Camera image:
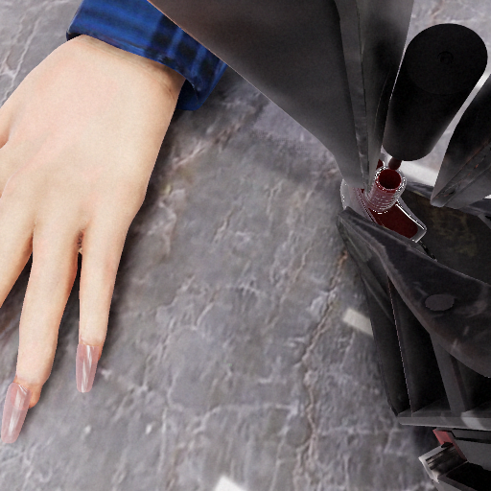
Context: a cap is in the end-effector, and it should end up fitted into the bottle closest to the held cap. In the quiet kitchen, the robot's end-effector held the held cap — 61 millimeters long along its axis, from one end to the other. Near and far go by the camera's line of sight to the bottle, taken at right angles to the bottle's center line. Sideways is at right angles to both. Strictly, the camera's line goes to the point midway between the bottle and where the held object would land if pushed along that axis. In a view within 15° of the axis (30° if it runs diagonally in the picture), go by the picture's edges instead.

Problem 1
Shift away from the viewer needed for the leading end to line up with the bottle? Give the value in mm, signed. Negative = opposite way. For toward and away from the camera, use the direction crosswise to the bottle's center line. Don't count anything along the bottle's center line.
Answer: -5
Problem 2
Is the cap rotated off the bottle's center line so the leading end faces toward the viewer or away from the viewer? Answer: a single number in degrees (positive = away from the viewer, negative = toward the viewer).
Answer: 10
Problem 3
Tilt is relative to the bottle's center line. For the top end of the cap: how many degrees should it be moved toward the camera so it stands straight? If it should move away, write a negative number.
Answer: -10°
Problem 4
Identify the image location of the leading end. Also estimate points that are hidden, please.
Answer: (393,165)
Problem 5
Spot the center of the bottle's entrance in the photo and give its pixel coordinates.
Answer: (389,179)
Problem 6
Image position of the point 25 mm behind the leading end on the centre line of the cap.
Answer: (407,135)
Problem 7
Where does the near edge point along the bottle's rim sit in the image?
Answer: (385,188)
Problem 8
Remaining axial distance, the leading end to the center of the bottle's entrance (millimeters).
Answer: 1 mm
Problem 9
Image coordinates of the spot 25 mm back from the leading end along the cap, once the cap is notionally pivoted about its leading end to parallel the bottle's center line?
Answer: (414,122)
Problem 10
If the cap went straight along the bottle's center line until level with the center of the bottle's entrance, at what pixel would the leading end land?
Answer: (392,167)
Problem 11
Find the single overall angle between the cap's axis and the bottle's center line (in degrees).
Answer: 10
